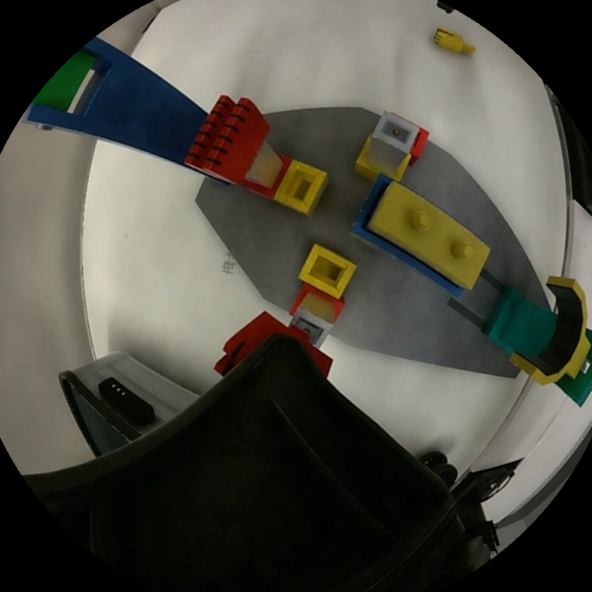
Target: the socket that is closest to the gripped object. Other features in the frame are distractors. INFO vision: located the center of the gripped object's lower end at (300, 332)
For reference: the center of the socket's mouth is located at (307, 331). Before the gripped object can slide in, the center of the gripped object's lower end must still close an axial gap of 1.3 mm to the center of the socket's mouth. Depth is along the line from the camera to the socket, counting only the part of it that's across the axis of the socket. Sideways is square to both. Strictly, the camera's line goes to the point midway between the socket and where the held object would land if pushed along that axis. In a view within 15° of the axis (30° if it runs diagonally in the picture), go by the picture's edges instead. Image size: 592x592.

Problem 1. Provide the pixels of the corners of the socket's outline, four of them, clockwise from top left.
(300, 317), (323, 329), (314, 344), (292, 332)

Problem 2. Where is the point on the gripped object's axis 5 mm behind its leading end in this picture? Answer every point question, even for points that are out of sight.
(298, 335)

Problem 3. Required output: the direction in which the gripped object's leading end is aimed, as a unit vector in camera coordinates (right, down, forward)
[0.31, -0.28, 0.91]

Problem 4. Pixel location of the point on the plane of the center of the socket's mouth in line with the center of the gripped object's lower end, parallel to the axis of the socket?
(301, 331)

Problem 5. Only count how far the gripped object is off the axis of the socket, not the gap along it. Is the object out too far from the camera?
Yes

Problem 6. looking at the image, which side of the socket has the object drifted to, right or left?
left

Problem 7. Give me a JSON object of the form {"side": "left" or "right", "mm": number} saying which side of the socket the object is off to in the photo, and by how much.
{"side": "left", "mm": 3}

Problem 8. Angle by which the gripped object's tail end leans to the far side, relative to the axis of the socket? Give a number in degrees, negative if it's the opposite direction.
7

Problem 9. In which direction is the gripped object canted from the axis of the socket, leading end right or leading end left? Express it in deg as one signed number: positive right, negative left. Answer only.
5

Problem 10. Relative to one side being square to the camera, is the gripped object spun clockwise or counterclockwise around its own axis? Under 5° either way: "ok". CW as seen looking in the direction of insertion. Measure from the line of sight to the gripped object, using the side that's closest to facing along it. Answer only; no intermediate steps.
ok
